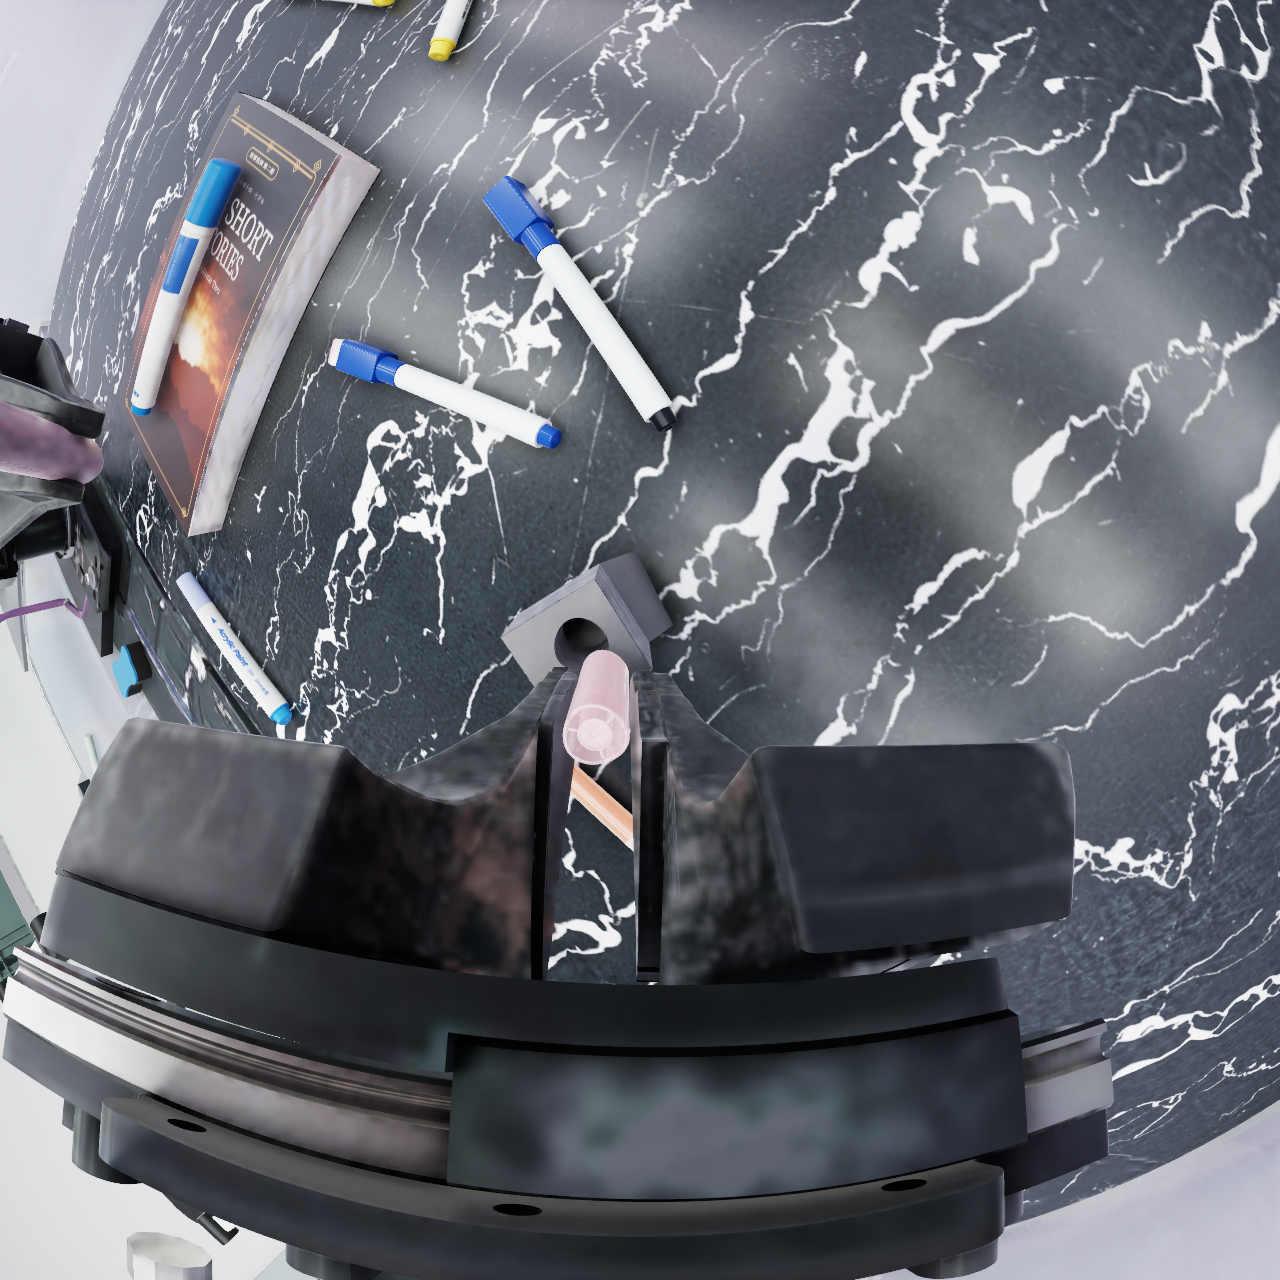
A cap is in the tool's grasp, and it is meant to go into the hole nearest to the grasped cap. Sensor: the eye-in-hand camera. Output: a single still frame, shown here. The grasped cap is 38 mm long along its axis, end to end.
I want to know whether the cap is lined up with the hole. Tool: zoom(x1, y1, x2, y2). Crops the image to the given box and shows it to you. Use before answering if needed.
zoom(510, 560, 690, 740)
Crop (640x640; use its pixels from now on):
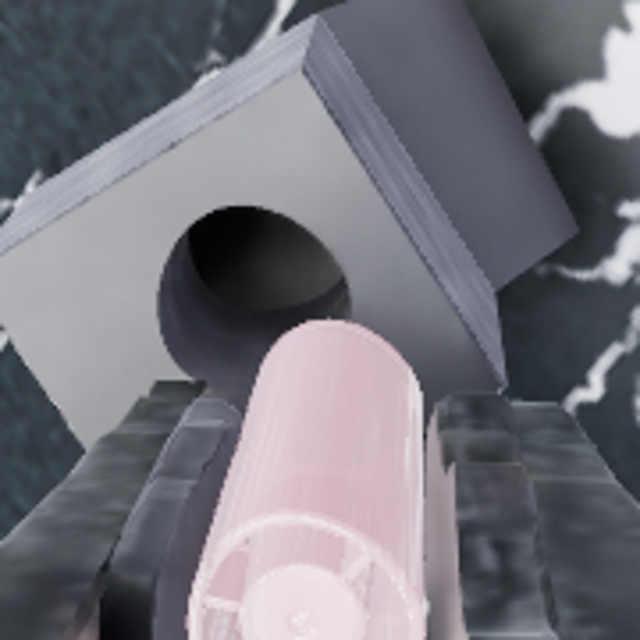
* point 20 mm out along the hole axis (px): [228, 390]
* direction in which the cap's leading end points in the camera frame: [-0.01, -0.26, 0.97]
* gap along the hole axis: 3 mm
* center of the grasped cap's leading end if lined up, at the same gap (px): [248, 312]
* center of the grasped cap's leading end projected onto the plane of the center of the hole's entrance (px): [336, 390]
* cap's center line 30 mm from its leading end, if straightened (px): [317, 565]
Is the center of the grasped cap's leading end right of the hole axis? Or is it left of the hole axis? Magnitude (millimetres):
right, 7 mm
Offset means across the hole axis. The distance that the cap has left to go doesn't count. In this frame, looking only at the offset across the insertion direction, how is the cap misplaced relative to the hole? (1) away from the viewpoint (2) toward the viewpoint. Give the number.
1
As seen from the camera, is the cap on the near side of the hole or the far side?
far
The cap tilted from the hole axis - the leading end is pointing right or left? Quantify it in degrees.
right, 1°
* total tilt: 1°
